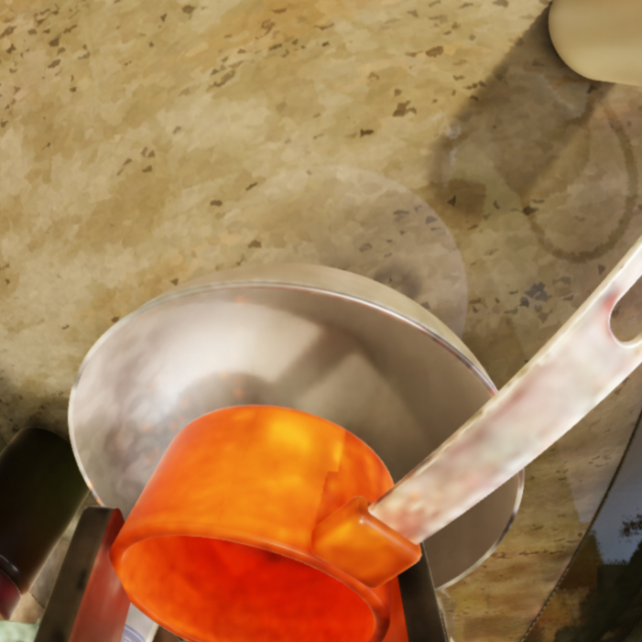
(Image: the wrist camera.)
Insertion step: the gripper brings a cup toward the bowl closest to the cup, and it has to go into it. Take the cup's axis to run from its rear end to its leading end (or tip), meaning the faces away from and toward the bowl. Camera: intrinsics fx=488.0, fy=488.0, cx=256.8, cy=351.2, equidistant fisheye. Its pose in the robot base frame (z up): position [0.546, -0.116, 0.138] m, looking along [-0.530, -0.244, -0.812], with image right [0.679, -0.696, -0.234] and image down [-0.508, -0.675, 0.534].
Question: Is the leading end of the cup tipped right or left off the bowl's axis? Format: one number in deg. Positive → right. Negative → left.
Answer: 0
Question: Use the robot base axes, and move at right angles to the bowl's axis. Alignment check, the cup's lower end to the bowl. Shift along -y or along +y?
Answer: -y
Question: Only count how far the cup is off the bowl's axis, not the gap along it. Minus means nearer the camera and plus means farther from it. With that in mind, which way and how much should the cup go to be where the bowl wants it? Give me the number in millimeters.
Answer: +16 mm
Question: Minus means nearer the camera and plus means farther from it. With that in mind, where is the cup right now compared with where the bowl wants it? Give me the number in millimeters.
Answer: -16 mm
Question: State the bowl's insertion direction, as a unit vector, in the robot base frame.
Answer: [0.00, 0.00, -1.00]
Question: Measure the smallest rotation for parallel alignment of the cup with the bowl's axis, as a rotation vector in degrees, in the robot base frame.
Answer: [0, 1, 0]
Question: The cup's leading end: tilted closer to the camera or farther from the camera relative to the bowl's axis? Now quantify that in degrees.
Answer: closer, 1°
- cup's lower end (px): (279, 488)
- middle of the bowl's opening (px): (280, 502)
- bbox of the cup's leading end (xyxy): [174, 400, 393, 551]
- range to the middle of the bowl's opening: 12.7 cm
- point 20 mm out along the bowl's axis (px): (263, 566)
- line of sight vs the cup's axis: 51°
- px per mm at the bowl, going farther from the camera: 2.4
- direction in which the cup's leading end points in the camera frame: [0.24, -0.54, 0.80]
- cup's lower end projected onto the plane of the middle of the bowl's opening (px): (287, 461)
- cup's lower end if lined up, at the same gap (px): (273, 528)
